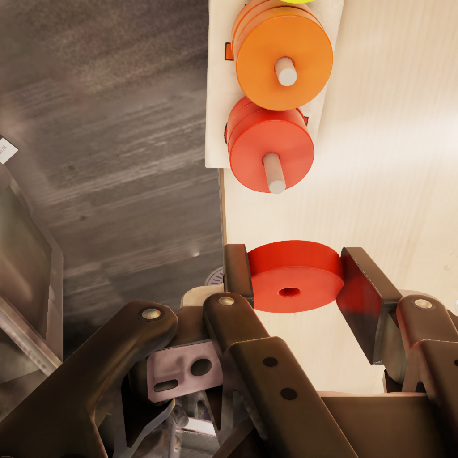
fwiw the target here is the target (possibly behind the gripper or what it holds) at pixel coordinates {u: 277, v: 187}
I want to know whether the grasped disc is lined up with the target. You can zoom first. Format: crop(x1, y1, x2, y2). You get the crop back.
crop(180, 130, 390, 340)
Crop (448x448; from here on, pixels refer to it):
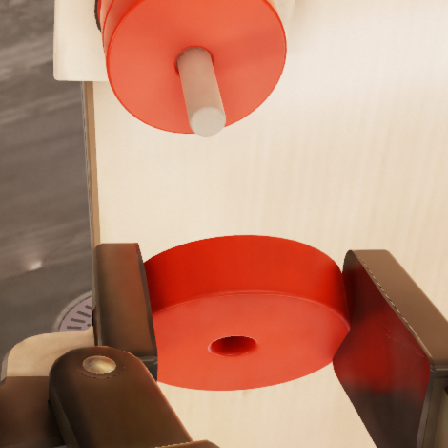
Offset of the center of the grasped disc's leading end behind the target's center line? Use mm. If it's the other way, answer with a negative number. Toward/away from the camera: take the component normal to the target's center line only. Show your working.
Leading end at (230, 291), target at (208, 123)
Gap along the axis ≈ 35.2 mm
Pushed straight on, it lands at (203, 162)
Its miss has a component of 37.4 px away from the viewer
Scale that way ≈ 4.2 px/mm
Offset = 37.4 / 4.2 = 8.9 mm
Answer: 8.9
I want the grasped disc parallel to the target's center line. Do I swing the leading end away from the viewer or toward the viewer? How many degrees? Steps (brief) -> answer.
If it were straight, the grasped disc would be seen about 46° from end-on
It's seen about 62° from end-on
Its tail end leans 62 - 46 = 16° away from the viewer, so its leading end points toward the viewer
Answer: Away, 16°
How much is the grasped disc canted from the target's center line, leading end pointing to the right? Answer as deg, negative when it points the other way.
6
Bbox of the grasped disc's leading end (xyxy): [120, 233, 342, 339]
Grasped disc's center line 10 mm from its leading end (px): (236, 346)
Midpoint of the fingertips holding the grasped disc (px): (233, 299)
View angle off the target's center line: 36°
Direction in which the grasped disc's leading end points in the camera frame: [-0.02, -0.84, 0.54]
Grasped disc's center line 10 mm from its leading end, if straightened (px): (240, 335)
